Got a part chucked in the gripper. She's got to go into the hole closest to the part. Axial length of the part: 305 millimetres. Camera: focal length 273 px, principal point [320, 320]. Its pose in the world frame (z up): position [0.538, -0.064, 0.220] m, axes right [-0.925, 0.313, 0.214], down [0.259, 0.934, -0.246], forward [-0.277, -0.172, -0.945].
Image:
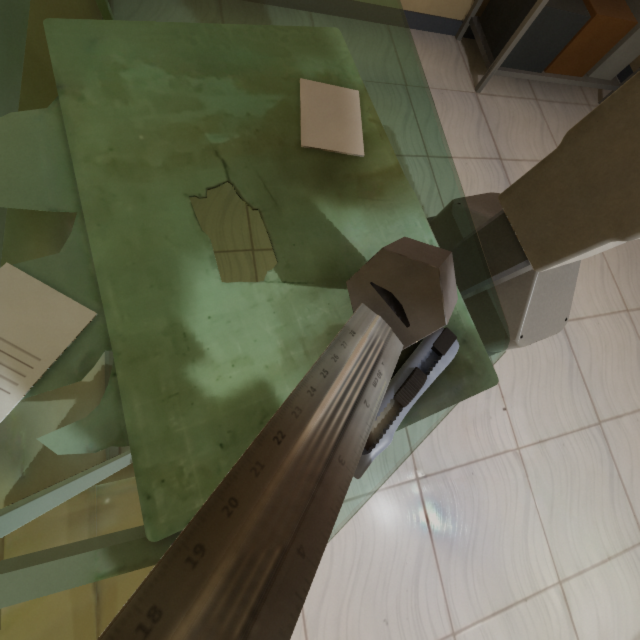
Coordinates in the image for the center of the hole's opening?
[392, 302]

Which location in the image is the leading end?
[383, 323]

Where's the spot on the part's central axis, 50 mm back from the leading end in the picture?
[350, 384]

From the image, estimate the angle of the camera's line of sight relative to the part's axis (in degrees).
32°

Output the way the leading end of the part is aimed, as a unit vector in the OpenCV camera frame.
[0.44, -0.46, 0.77]

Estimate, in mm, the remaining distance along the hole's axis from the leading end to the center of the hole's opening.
27.6 mm

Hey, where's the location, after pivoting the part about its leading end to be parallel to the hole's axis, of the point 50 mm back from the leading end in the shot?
[339, 373]

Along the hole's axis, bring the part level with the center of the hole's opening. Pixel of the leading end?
[399, 305]

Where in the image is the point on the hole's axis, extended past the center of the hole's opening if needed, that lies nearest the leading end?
[376, 319]

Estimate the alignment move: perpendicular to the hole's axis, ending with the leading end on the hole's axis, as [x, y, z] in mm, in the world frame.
[2.6, -3.7, -1.6]

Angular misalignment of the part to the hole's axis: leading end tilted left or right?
Left

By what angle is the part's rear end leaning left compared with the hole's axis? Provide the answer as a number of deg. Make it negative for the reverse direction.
-5

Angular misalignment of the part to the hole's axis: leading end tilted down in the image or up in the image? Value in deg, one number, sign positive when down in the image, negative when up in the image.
-4

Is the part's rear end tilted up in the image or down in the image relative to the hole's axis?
Down

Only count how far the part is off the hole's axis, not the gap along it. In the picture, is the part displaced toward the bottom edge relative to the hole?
Yes

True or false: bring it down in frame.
False

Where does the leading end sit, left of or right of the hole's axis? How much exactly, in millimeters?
Right, 4.6 mm

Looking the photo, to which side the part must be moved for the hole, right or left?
Left

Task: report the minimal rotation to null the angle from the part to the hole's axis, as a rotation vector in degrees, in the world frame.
[3, 2, -6]

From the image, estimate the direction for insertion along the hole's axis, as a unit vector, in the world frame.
[-0.79, -0.32, -0.52]
